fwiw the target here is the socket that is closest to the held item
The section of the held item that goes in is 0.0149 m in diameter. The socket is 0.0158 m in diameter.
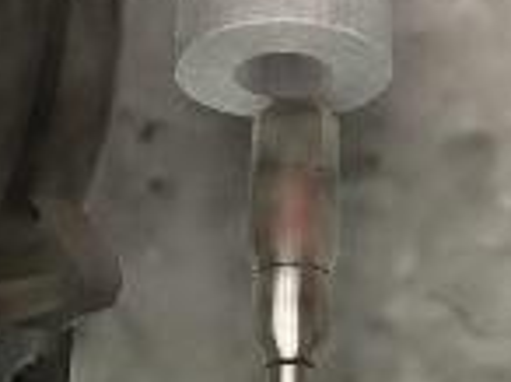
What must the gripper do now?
Swing the held item's back end 8° farther from the camera, pivoting on its leading end. Move the held item 2 mm left and 15 mm closer to the camera. Then slide it straight in.
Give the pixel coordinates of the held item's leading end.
[295, 121]
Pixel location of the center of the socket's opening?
[282, 76]
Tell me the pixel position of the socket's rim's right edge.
[334, 76]
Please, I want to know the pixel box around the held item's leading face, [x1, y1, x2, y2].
[253, 98, 338, 142]
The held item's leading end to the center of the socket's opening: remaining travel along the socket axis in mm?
2 mm
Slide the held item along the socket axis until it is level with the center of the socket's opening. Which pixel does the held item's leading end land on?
[295, 113]
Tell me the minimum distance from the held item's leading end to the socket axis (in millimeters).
15 mm
